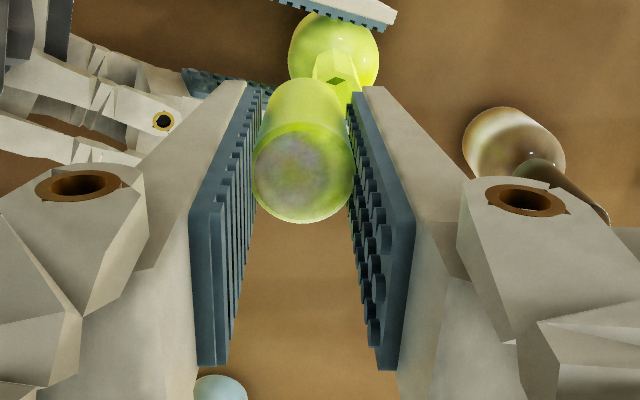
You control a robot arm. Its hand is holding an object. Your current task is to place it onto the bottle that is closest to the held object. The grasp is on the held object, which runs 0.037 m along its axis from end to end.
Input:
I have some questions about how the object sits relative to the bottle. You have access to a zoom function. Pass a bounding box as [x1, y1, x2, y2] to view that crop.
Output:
[180, 0, 400, 220]
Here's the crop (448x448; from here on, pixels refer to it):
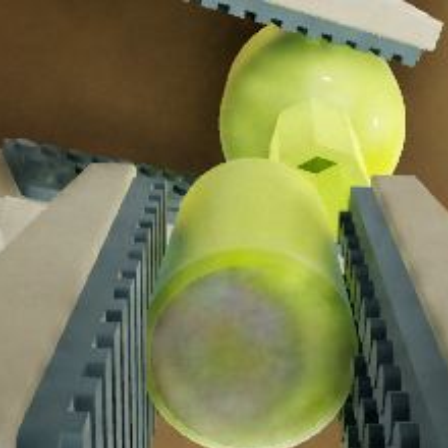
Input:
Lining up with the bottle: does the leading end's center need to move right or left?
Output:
right
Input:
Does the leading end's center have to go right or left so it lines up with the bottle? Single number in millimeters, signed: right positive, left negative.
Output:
7.8
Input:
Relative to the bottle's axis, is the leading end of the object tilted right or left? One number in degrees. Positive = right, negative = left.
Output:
-1
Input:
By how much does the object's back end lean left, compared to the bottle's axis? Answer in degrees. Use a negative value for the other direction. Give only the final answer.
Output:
-1
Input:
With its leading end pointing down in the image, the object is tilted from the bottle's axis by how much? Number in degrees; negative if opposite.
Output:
1
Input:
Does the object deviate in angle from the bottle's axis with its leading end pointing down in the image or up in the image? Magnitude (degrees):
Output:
down, 1°
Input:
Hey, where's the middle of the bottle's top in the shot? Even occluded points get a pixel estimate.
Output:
x=319, y=196
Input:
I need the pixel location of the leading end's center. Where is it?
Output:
x=253, y=233
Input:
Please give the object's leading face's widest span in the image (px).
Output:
154 px
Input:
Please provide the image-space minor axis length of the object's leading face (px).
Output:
149 px
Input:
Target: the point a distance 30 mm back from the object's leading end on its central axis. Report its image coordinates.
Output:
x=249, y=330
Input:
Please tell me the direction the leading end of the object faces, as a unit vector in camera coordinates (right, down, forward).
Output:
[-0.02, -0.42, 0.91]
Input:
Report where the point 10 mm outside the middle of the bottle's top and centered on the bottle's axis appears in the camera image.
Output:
x=322, y=218
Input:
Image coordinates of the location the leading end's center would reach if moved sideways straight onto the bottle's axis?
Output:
x=324, y=235
